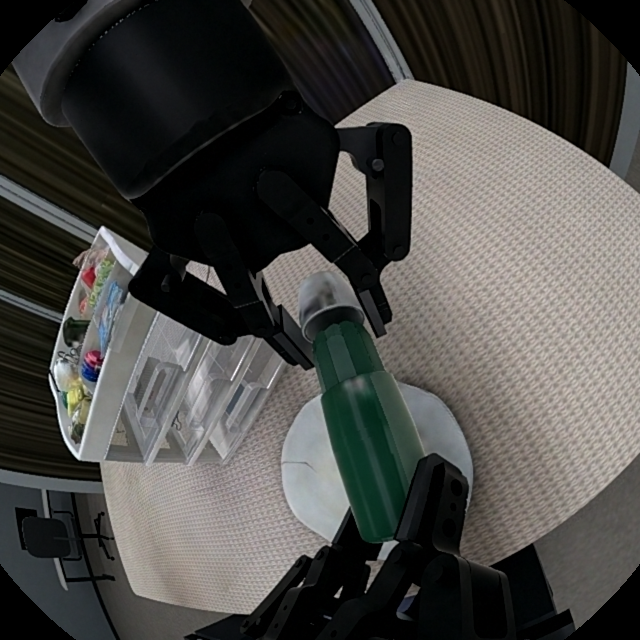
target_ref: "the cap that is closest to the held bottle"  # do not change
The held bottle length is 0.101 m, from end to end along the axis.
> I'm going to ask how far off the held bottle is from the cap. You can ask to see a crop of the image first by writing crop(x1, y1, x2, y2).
crop(130, 230, 470, 570)
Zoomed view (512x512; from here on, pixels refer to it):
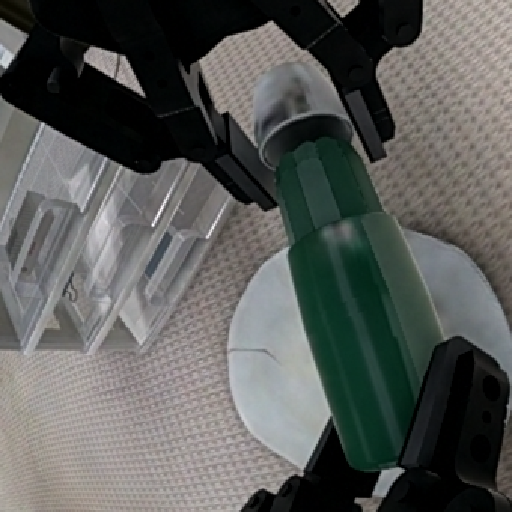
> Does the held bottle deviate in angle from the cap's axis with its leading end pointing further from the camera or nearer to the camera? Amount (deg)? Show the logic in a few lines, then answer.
Leading end at (314, 162)
50 mm back along its center line: (360, 294)
If it were straight, that would be at (359, 294)
The difference has a component of 0.3 px further from the camera
At about 0.69 px/mm, that's 0.3 / 0.69 = 0.4 mm
Its rear end leans asin(0.4 / 50) = 0° that way
Final answer: 0°
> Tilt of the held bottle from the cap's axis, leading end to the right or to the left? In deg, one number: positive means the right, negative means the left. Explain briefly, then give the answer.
Leading end at (314, 162)
50 mm back along its center line: (360, 294)
If it were straight, that would be at (359, 294)
The difference has a component of 1.3 px to the right
At about 3.31 px/mm, that's 1.3 / 3.31 = 0.4 mm
Its rear end leans asin(0.4 / 50) = 0° that way
Final answer: 0
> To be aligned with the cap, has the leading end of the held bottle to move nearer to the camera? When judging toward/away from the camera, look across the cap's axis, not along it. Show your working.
Leading end at (314, 162), cap at (308, 145)
Gap along the axis ≈ 12.9 mm
Pushed straight in, it lands at (305, 134)
Its miss has a component of 11.4 px nearer to the camera
Scale that way ≈ 1.5 px/mm
Offset = 11.4 / 1.5 = 7.6 mm
Final answer: no
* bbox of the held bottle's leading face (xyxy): [274, 135, 355, 185]
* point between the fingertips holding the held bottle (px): (414, 391)
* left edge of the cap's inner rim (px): (266, 159)
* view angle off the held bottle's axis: 59°
